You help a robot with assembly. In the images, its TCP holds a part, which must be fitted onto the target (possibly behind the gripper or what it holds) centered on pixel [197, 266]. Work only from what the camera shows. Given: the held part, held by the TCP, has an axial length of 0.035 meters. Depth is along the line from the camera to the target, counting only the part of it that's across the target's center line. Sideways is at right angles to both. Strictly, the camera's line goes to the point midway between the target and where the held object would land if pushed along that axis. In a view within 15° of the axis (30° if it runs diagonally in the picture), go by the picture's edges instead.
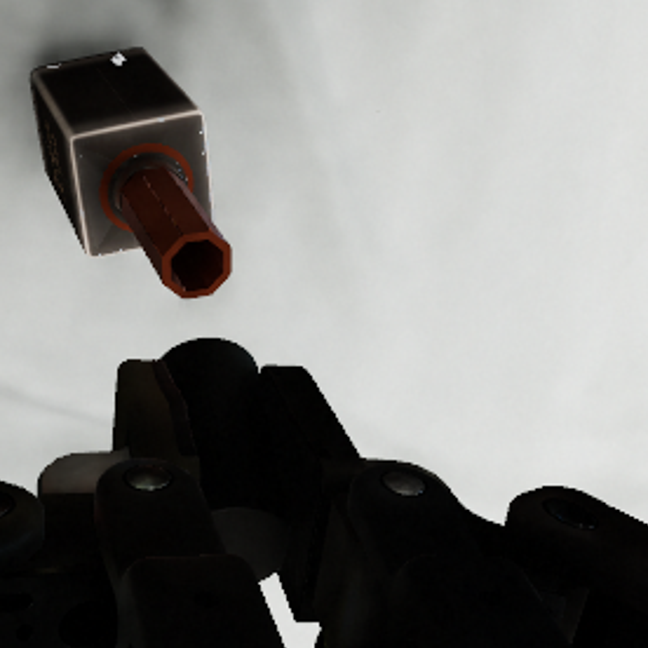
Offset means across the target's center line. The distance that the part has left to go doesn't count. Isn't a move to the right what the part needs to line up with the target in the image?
Yes
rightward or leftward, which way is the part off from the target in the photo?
leftward
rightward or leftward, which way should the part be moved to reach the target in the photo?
rightward
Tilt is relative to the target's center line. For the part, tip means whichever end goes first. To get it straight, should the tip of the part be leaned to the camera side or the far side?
Lean it 1.6° to the far side.
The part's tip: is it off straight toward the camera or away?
Toward, by 1.6°.
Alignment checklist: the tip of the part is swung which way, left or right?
right
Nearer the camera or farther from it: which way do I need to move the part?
Nearer the camera.
